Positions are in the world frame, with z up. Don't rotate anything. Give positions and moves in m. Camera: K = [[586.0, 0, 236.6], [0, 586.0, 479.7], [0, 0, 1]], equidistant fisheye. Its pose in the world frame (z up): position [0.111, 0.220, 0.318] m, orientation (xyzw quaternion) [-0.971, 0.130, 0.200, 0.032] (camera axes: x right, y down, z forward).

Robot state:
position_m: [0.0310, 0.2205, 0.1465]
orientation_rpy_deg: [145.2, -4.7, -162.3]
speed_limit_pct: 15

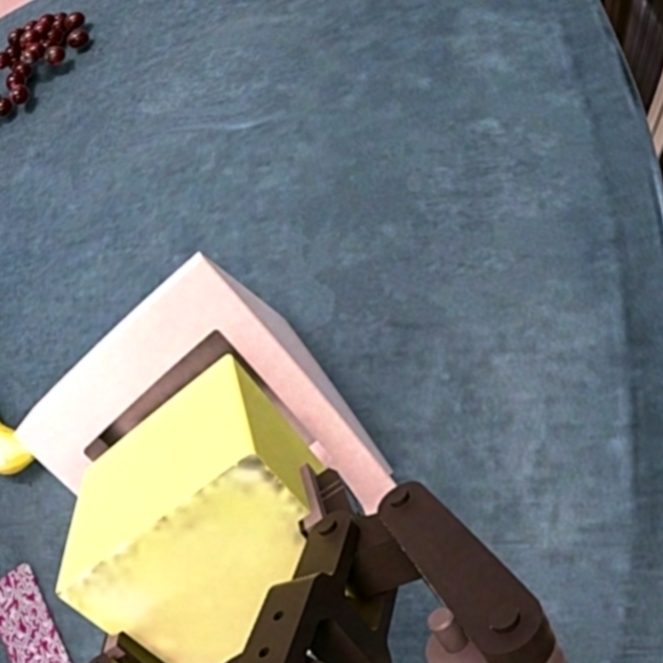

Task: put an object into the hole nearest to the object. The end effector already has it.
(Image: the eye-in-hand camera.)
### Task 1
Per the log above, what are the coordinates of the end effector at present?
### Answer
[0.0310, 0.2205, 0.1465]

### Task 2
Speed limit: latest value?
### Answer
15%

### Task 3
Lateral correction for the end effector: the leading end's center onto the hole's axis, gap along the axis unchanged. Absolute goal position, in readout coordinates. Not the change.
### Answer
[0.0311, 0.2235, 0.1485]
